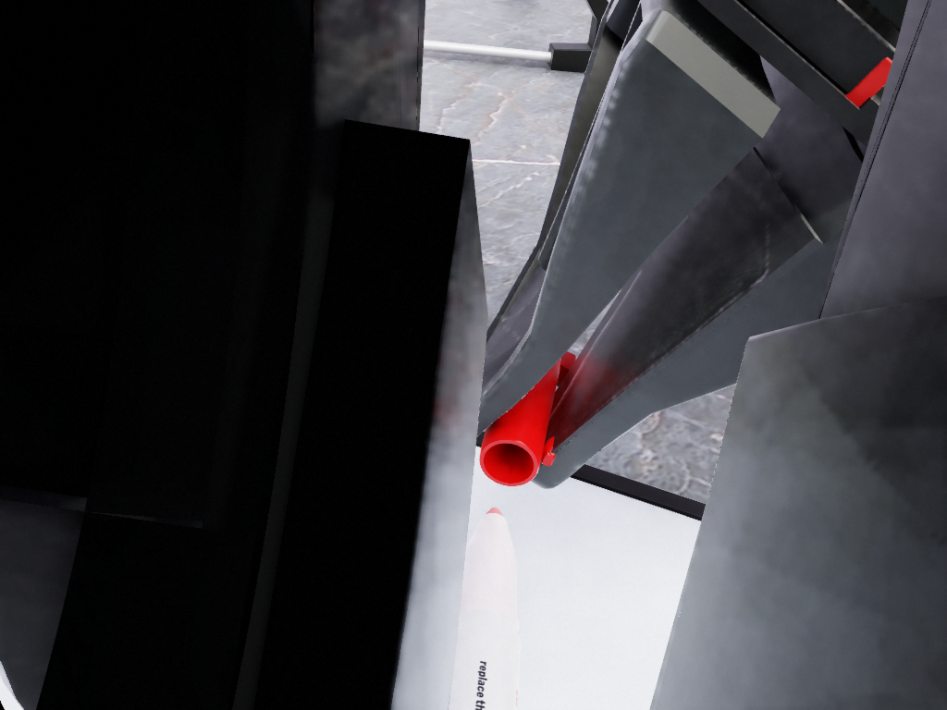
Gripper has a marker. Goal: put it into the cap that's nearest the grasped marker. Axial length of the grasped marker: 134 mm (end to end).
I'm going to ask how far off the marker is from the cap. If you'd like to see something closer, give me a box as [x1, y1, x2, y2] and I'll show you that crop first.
[350, 390, 630, 670]
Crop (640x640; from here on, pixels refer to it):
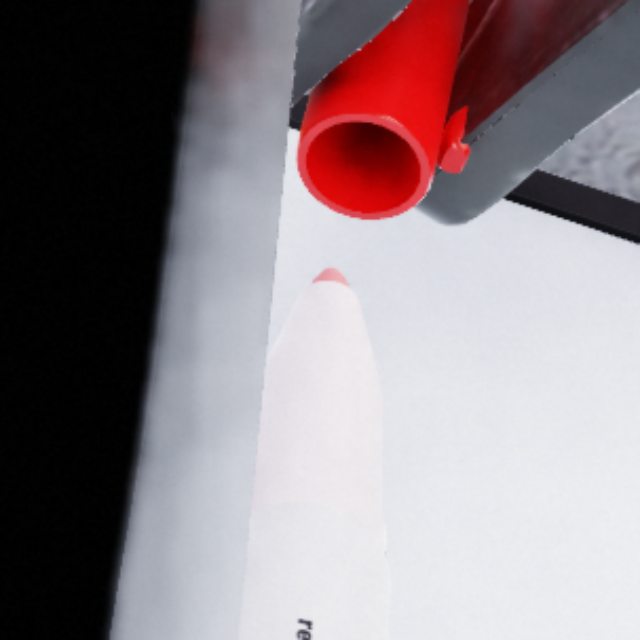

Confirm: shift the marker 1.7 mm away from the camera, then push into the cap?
Not yet. Swing the marker's rear end 4° left and 12° away from the camera, pivoting on its leading end. Then make that move, and push it straight in.

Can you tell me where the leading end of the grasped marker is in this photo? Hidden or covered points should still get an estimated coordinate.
(332, 275)

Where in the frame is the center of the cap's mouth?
(363, 167)

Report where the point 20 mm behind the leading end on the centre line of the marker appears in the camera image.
(315, 442)

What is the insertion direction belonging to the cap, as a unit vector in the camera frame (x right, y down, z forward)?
[0.18, -0.54, 0.83]

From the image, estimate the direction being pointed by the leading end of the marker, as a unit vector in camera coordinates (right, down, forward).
[0.07, -0.37, 0.93]

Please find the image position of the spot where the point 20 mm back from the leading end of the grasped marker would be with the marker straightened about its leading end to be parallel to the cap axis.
(281, 489)

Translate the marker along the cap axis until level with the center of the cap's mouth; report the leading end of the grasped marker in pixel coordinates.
(362, 149)
